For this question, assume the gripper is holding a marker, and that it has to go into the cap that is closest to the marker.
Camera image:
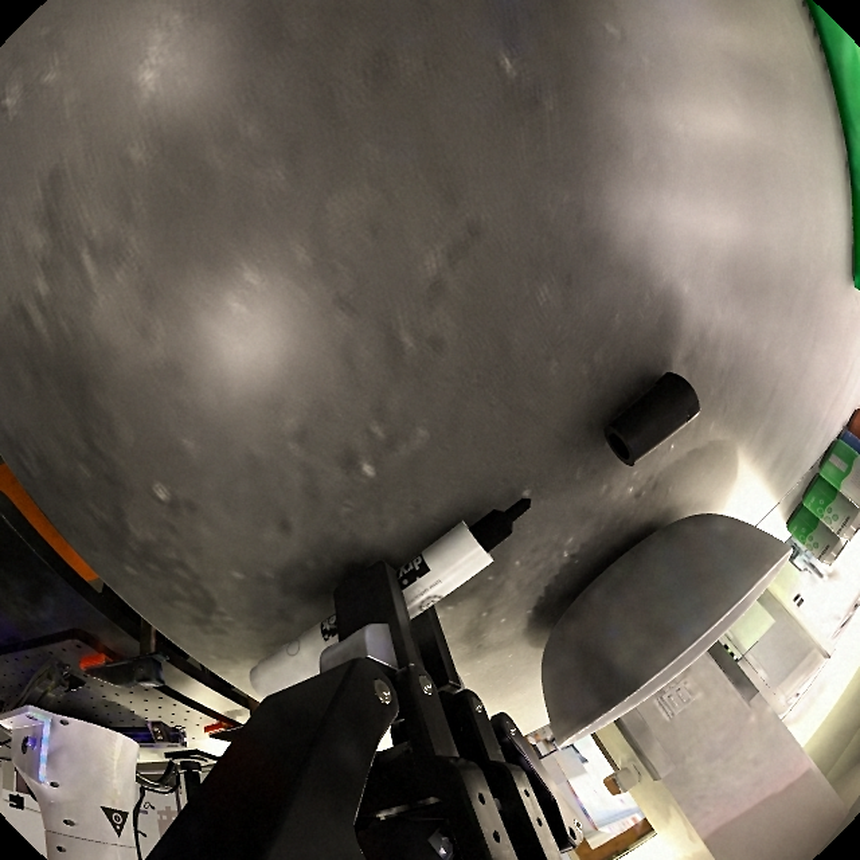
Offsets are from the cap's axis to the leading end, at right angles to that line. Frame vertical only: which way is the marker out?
Toward the top

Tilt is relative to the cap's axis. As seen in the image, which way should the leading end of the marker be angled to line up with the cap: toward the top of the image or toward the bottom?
bottom
